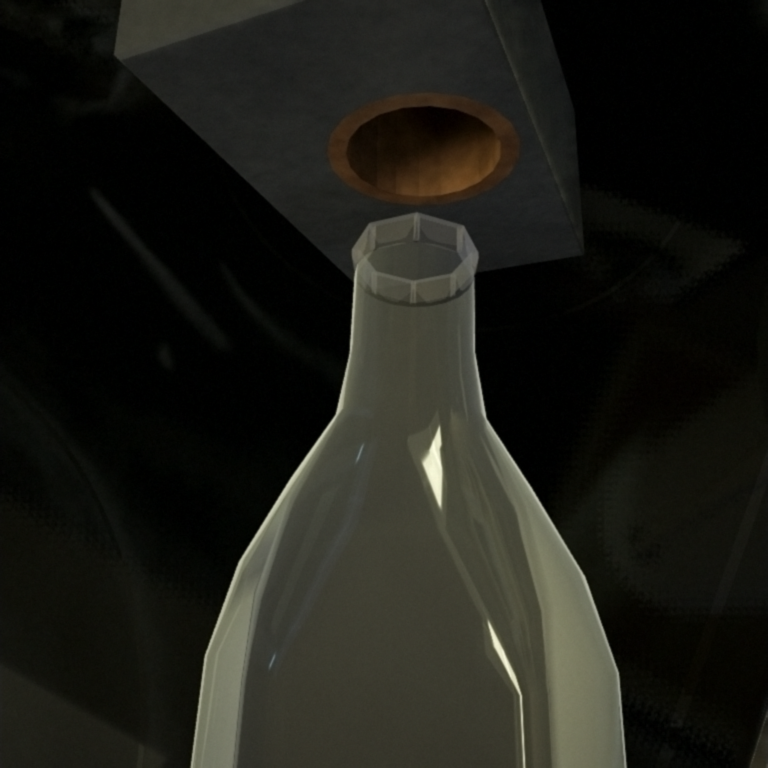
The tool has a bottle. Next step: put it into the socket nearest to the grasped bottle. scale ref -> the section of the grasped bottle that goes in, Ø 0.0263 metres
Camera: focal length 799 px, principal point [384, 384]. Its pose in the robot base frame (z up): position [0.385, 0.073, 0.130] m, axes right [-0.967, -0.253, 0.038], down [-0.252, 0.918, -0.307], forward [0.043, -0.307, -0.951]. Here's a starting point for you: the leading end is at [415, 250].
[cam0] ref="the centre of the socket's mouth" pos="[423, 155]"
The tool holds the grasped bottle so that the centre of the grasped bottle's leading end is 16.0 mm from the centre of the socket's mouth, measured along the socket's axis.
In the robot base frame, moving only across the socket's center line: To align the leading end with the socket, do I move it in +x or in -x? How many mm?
-x, 0.8 mm
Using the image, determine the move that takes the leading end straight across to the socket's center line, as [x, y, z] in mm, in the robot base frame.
[-0.8, -0.2, 9.8]
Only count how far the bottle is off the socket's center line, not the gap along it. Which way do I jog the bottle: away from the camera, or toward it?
toward
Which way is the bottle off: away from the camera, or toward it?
away
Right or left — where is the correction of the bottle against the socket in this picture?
Right
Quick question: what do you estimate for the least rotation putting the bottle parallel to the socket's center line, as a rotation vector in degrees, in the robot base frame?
[-7, -2, 2]
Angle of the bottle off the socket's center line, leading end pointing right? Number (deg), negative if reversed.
1
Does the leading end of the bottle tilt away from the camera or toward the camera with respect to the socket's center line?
Away
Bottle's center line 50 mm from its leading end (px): [409, 486]
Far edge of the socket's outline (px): [422, 196]
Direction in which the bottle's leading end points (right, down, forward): [0.04, -0.91, 0.42]
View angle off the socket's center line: 56°
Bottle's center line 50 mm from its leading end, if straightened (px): [414, 494]
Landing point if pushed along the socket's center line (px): [415, 182]
